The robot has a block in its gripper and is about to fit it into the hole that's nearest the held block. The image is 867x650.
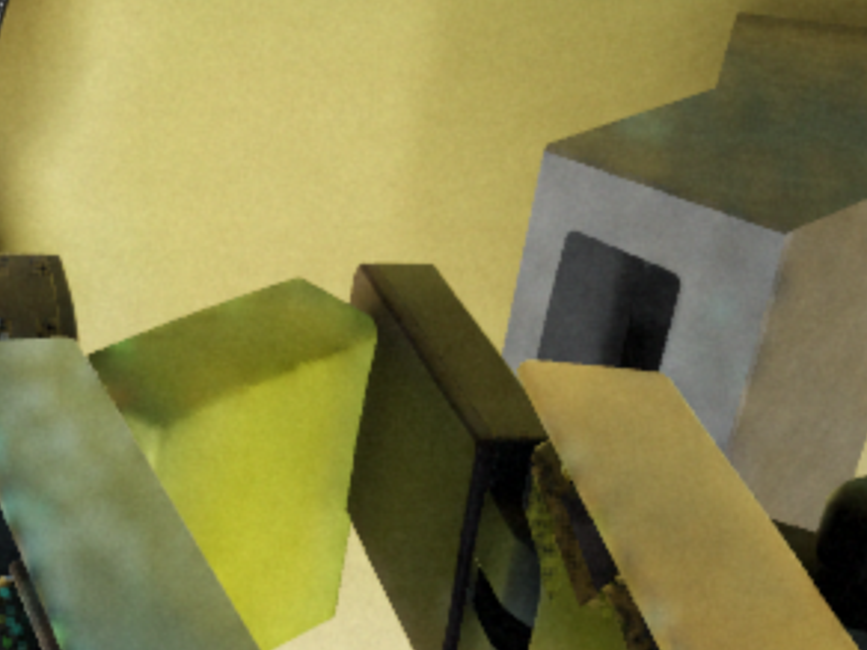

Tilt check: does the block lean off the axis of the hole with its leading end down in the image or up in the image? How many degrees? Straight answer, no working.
Up, 1.5 degrees
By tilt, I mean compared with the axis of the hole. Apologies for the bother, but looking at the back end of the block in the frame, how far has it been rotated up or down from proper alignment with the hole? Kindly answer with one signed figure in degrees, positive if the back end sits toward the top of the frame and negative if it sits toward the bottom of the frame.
-1.5°
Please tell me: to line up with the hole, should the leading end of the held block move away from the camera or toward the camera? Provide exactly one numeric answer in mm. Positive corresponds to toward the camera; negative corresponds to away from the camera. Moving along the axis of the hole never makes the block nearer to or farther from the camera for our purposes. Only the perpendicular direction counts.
-5
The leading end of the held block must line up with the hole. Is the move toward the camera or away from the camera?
Away
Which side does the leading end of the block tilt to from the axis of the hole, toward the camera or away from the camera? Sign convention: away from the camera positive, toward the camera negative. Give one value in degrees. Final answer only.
-1.5
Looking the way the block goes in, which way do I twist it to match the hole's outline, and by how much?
Counterclockwise, 2.3°
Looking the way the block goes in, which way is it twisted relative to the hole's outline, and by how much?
Clockwise, 2.3°
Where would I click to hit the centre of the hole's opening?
[587, 399]
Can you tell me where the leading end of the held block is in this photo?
[320, 447]
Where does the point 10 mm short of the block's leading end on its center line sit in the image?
[245, 483]
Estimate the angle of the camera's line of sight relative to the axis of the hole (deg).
38.1 degrees
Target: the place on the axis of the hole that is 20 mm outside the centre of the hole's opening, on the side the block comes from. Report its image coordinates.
[470, 453]
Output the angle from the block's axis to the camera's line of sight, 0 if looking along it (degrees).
47.0 degrees
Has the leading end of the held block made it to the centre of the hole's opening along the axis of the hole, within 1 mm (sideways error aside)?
No
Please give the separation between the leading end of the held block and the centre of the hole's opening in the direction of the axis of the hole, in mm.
43 mm
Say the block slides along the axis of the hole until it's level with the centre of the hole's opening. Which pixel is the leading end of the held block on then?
[596, 329]
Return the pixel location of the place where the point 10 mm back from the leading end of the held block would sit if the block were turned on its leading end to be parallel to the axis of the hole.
[245, 480]
